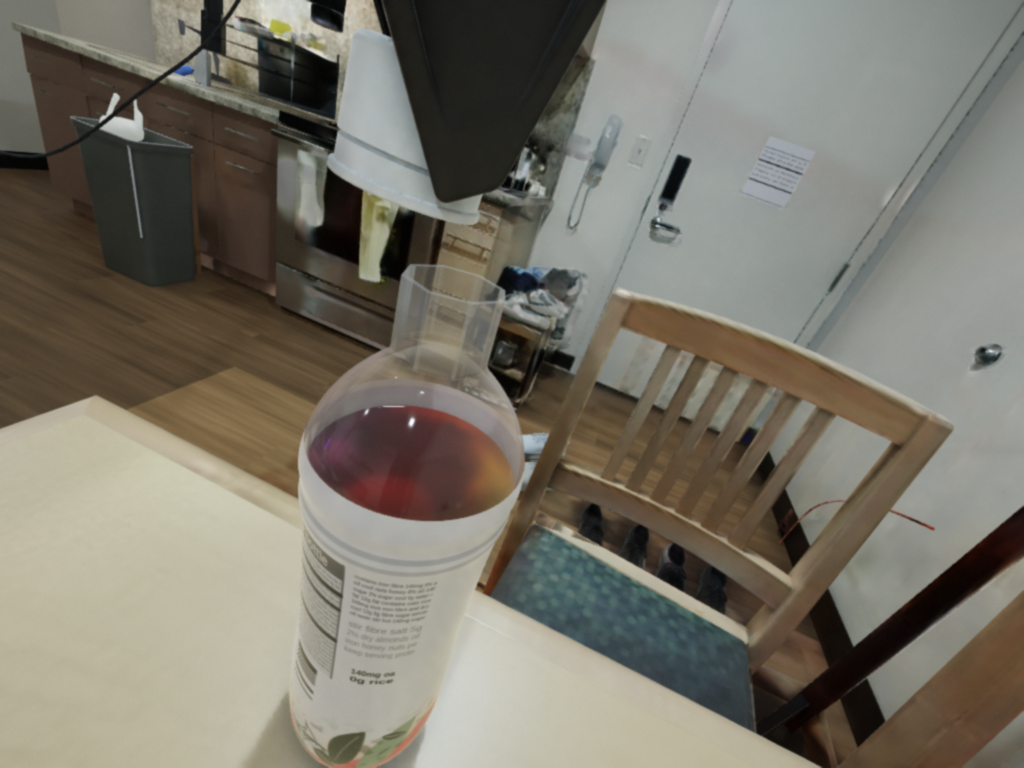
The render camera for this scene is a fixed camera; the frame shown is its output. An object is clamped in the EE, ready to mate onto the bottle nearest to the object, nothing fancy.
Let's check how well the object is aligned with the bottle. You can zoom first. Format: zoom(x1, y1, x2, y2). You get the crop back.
zoom(160, 0, 580, 420)
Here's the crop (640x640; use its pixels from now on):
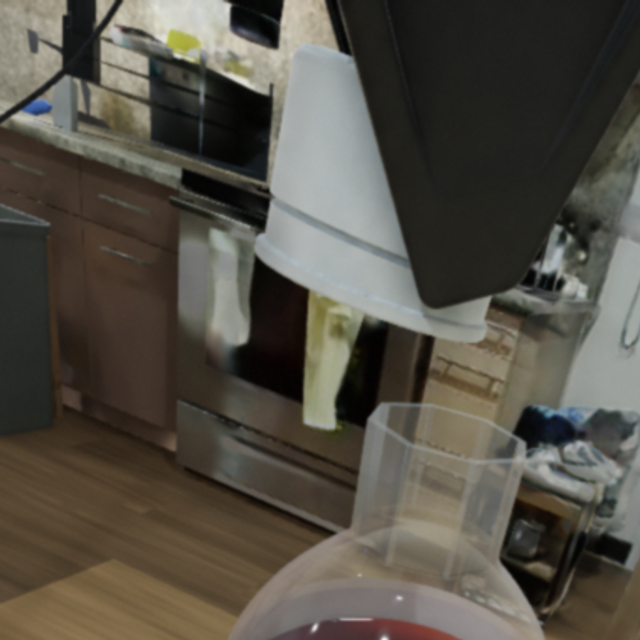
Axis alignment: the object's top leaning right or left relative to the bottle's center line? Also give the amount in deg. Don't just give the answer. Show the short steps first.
Bottom at [376, 296]
10 mm back along its center line: [395, 220]
If it were straight, that would be at [388, 217]
The difference has a component of 7.8 px right
At about 7.92 px/mm, that's 7.8 / 7.92 = 1.0 mm
Its top leans asin(1.0 / 10) = 6° that way, so its bottom points left
Answer: Right, 6 degrees
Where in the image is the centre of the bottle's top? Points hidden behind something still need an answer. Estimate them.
[452, 430]
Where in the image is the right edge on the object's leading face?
[483, 338]
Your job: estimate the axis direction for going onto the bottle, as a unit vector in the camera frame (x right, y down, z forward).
[-0.28, 0.84, 0.47]
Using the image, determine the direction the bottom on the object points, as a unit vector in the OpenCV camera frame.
[-0.37, 0.81, 0.44]
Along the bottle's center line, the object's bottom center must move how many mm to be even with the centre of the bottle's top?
16.0 mm
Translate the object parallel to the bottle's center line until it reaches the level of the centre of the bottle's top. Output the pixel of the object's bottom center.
[358, 406]
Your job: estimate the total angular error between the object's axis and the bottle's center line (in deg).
6 degrees
